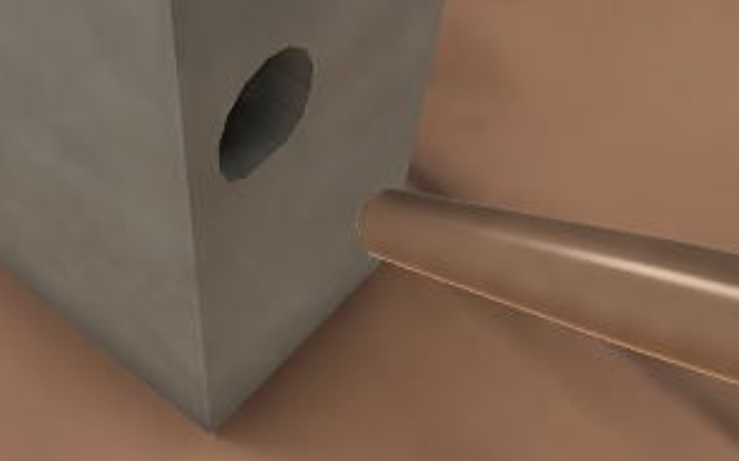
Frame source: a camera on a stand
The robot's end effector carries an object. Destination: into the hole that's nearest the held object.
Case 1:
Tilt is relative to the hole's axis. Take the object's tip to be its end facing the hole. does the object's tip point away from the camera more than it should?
yes

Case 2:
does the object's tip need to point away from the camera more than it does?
no

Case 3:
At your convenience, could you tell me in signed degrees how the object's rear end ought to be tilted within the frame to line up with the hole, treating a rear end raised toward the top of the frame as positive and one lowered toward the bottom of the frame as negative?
-13°

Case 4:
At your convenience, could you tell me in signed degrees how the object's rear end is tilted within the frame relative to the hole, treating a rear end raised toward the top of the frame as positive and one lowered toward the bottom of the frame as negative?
+13°

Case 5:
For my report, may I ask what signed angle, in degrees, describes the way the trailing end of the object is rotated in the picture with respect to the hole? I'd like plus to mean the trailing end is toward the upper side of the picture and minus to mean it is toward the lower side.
+13°

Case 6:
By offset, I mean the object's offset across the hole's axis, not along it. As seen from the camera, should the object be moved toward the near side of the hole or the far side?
near

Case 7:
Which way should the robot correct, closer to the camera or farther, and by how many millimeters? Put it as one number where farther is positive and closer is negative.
-0.9 mm

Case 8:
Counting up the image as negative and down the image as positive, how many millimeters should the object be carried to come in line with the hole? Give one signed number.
-3.5 mm

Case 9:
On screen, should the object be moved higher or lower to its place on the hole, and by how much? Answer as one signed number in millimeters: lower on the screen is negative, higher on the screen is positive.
+3.5 mm

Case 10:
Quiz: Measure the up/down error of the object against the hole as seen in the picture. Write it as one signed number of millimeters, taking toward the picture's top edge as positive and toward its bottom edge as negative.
-3.5 mm
